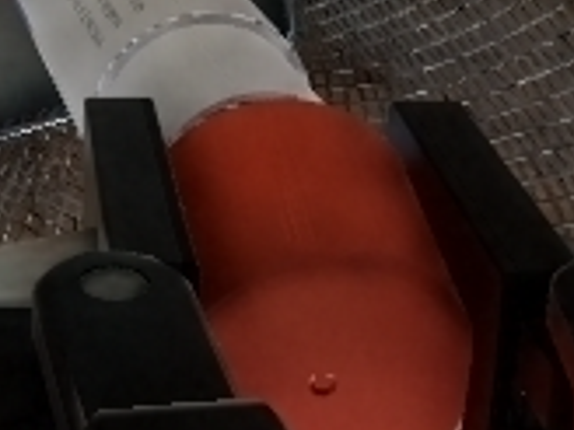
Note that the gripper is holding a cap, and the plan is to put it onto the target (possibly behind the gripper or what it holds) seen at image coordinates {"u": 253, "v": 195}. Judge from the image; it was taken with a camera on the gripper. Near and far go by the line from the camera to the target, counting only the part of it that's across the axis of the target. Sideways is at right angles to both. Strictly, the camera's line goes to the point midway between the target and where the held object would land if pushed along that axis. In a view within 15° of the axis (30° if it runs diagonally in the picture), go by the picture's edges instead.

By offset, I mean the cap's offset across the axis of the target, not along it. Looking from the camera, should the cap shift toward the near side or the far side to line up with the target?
Far side

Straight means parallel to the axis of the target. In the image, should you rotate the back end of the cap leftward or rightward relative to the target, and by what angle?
Rightward, 10.5°

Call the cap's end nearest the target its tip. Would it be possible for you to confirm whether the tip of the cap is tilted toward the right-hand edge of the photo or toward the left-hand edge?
It is tilted toward the right-hand edge.
